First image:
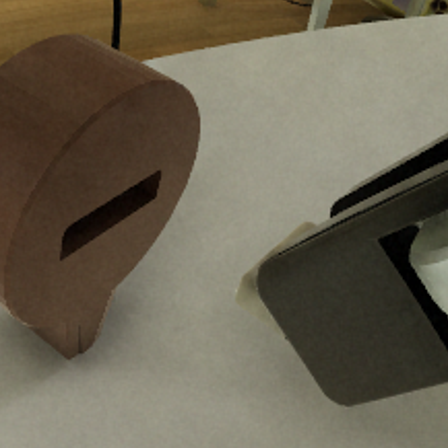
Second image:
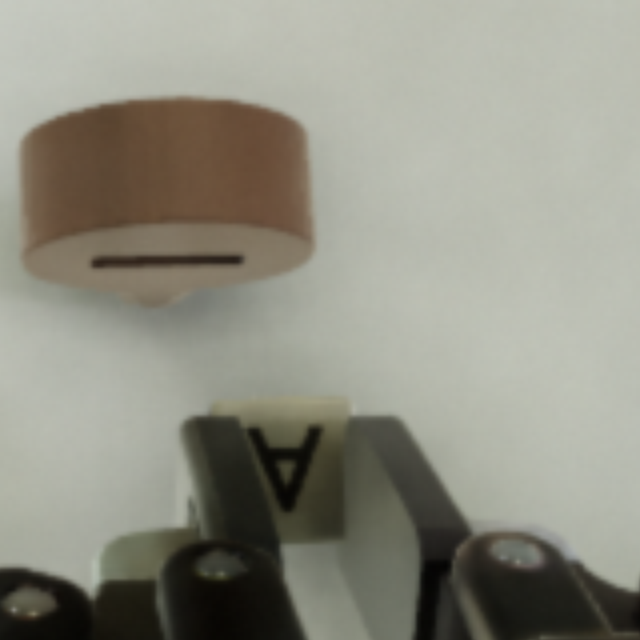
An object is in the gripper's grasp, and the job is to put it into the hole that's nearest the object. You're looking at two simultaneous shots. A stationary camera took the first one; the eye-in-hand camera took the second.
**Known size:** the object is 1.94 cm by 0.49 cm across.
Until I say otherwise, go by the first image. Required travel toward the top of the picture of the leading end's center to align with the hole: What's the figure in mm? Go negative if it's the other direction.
-7.2

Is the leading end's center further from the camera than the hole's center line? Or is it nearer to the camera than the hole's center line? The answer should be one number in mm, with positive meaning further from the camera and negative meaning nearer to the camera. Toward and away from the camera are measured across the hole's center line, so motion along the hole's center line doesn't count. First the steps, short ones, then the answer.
The first image: leading end at (270, 255), hole at (113, 212)
The second image: leading end at (280, 398), hole at (168, 261)
Let g be the gap along the axis, d the offset away from the first image's camera, and s the offset downward in the first image
s ≈ -7.2 mm
In the first image it looks 21.9 mm out along the axis: 0.91 g + 0.42 d + 0.02 s = 21.9
In the second image it looks 14.2 mm across the axis (right is positive): 0.66 d - 0.75 s = 14.2
Solving: g = 18.1 mm, d = 13.3 mm
Answer: 13.3
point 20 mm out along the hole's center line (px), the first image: (233, 295)
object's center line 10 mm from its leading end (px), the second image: (283, 473)
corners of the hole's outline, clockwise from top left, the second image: (92, 257), (247, 254), (241, 264), (90, 267)
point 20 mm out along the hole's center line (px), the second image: (174, 412)
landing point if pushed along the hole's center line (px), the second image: (273, 265)
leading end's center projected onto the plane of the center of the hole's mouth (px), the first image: (172, 190)

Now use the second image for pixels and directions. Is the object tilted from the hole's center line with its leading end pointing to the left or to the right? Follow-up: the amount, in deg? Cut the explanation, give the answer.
right, 1 degree
